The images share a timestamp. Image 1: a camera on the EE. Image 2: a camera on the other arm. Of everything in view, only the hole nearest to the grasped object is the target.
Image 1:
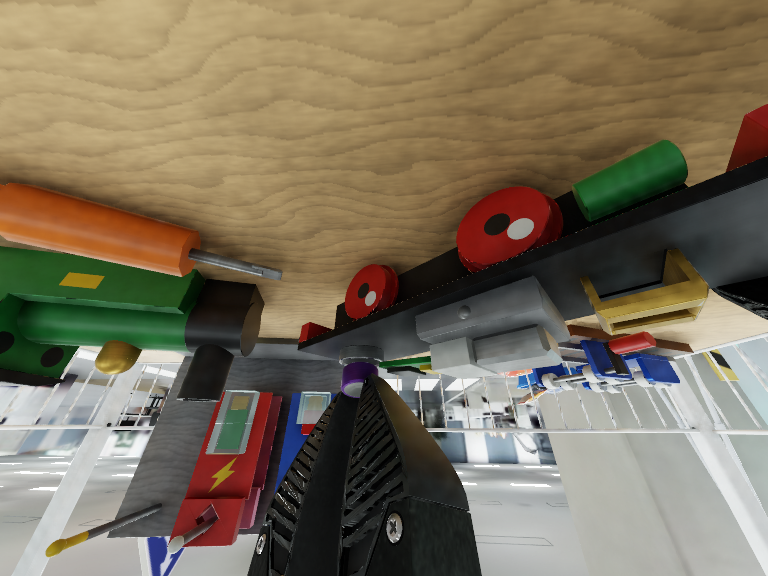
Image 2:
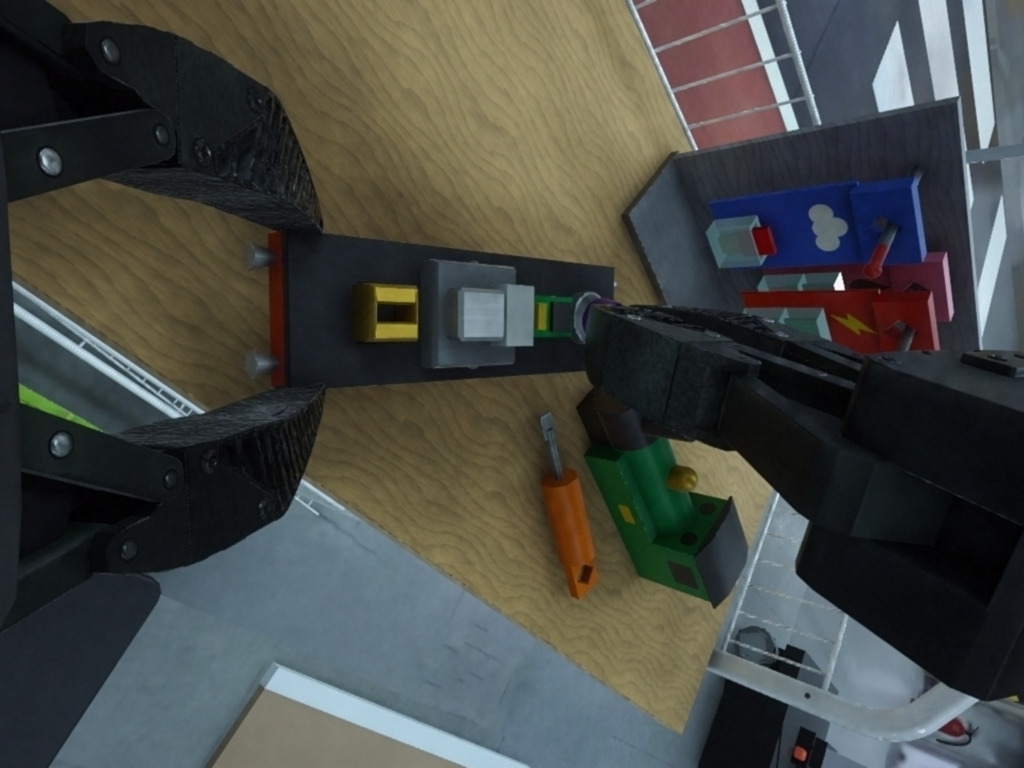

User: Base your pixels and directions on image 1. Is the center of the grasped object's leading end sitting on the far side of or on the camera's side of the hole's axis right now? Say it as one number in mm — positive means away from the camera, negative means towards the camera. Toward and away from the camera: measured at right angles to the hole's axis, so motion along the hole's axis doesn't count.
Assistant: 0
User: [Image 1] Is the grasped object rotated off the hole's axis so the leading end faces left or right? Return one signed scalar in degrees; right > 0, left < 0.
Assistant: 0
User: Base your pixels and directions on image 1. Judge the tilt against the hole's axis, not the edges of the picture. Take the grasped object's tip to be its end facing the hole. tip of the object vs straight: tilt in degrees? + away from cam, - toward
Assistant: +19°
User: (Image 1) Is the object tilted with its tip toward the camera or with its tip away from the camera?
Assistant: It's tilted 19° with its tip away from the camera.
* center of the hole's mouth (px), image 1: (361, 362)
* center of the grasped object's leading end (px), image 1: (360, 370)
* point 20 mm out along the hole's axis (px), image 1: (359, 406)
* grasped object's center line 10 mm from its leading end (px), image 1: (359, 390)
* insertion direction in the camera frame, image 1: [0.01, -0.86, 0.51]
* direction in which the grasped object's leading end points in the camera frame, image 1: [-0.03, -0.65, 0.76]
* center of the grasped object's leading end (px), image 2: (598, 318)
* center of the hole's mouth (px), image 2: (590, 318)
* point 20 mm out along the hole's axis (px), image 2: (628, 318)
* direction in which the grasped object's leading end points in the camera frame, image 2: [-0.48, -0.30, 0.82]
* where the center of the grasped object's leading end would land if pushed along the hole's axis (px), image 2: (591, 318)
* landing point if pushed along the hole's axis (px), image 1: (361, 362)
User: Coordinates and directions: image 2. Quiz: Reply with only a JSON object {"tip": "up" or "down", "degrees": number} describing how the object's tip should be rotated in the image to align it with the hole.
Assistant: {"tip": "down", "degrees": 12}
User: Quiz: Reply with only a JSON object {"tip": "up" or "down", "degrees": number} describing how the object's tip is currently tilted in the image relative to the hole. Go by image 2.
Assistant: {"tip": "up", "degrees": 12}
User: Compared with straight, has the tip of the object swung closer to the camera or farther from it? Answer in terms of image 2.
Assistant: farther
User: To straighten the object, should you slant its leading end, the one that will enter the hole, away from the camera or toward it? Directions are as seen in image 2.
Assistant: toward
